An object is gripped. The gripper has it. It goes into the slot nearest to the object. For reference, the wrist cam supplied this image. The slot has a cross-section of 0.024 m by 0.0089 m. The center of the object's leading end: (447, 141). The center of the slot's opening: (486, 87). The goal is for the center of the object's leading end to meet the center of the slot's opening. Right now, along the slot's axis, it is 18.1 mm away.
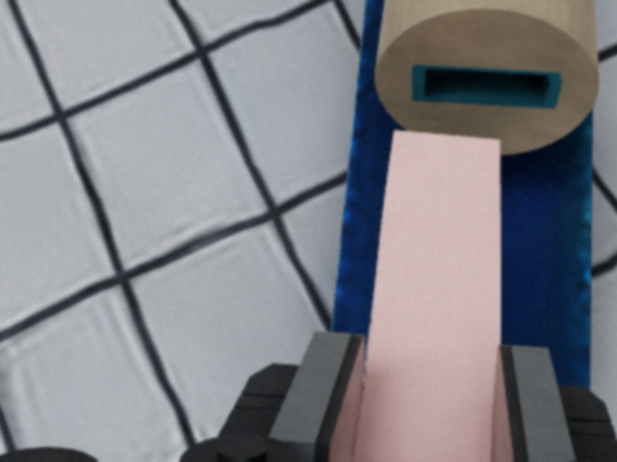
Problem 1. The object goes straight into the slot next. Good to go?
Not yet. Swing the object's tail end 4 degrees to the far side, pivoting on its leading end. Move the object 7 mm right and 6 mm to the far side. Then guide it straight in.

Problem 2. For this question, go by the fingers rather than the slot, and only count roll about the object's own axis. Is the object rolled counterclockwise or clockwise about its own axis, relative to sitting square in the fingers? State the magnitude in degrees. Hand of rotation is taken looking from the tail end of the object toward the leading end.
0 degrees

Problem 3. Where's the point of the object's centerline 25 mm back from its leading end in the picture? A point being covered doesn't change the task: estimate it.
(438, 256)

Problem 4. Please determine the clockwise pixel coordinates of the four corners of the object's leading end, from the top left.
(393, 129), (500, 137), (499, 151), (393, 143)

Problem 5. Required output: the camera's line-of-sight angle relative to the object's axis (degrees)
48 degrees

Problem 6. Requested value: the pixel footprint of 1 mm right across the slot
5.2

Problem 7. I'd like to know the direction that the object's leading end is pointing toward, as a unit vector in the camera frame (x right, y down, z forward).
[0.05, -0.66, 0.75]

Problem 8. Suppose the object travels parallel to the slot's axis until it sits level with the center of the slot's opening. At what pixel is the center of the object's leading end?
(452, 65)

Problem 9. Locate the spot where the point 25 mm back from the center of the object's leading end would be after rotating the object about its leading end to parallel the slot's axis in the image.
(438, 262)

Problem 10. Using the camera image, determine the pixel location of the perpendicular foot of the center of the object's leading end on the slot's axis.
(482, 162)
